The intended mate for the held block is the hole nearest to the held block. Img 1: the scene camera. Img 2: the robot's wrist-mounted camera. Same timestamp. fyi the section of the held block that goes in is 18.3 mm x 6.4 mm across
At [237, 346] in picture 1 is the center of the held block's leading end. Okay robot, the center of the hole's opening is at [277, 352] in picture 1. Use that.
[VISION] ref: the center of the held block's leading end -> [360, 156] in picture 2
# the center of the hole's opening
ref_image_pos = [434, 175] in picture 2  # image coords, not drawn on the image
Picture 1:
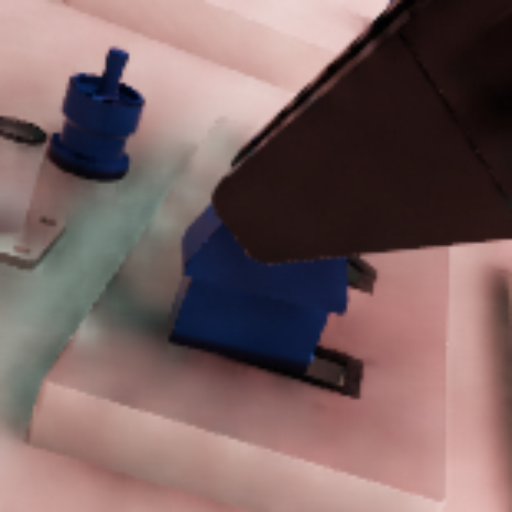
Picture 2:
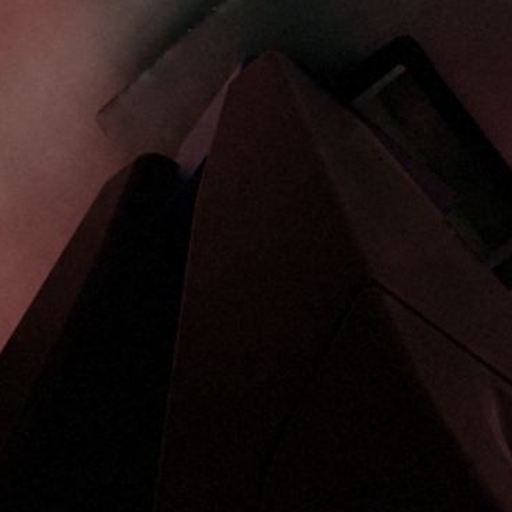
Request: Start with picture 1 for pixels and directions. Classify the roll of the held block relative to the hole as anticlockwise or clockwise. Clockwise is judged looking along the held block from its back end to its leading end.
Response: anticlockwise
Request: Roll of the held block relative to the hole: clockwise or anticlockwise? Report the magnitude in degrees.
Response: anticlockwise, 13°
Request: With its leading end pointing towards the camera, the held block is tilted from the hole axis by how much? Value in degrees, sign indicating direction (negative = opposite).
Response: 0
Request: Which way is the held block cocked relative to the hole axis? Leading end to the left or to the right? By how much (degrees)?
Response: left, 1°
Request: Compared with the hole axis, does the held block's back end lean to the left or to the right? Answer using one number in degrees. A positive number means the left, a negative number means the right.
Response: -1
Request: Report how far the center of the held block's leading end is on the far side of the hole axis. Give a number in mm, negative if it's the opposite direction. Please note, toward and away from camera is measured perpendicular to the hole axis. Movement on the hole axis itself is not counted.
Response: -4.3
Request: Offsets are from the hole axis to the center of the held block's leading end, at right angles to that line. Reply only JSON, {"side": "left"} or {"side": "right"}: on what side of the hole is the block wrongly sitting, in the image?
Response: {"side": "left"}
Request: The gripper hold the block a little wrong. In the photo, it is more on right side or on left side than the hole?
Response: Left side
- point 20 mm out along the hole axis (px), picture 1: [324, 224]
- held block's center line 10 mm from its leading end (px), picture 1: [261, 282]
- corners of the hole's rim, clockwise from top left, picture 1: [212, 317], [347, 362], [343, 387], [201, 341]
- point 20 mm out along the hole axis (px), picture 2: [364, 236]
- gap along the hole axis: 1.0 mm
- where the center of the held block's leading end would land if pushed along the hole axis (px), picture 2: [364, 154]
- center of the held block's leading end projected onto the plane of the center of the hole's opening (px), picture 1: [235, 353]
